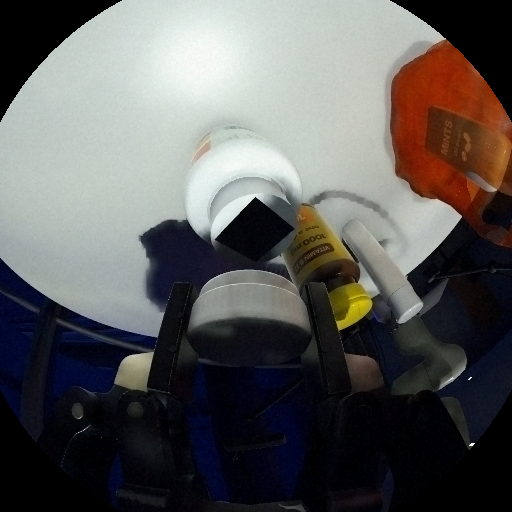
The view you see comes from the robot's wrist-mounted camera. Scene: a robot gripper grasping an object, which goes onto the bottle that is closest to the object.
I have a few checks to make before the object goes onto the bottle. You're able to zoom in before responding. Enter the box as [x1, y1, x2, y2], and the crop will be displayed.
[130, 170, 370, 410]
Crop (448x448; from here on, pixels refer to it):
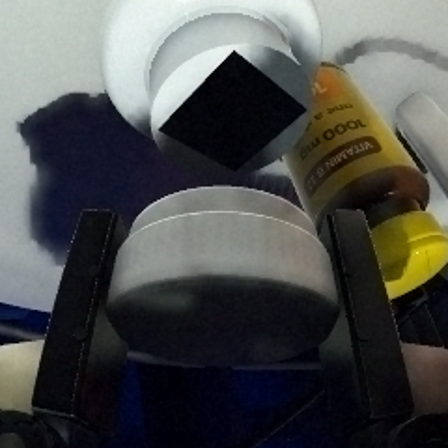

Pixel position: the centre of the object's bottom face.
(223, 252)

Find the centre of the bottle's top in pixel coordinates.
(234, 119)

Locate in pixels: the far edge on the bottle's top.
(245, 174)

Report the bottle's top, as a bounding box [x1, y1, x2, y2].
[152, 45, 312, 177]

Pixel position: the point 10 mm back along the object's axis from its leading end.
(222, 298)

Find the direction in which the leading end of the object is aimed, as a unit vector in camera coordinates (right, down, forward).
[-0.01, -0.66, 0.75]

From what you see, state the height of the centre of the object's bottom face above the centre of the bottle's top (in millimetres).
17.7 mm

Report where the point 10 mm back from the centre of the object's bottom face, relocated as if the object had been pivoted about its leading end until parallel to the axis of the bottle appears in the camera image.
(234, 298)

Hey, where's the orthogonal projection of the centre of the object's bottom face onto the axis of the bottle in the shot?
(257, 188)

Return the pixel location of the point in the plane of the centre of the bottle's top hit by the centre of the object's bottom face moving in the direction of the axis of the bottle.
(208, 185)

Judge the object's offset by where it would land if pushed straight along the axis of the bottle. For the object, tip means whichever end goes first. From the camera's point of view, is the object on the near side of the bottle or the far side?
The far side.

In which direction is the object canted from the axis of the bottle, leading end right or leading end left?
Right

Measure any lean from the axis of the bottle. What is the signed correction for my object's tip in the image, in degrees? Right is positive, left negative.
-11°

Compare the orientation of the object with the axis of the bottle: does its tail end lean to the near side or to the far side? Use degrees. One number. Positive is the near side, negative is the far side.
5

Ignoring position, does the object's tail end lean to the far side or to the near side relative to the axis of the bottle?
Near side
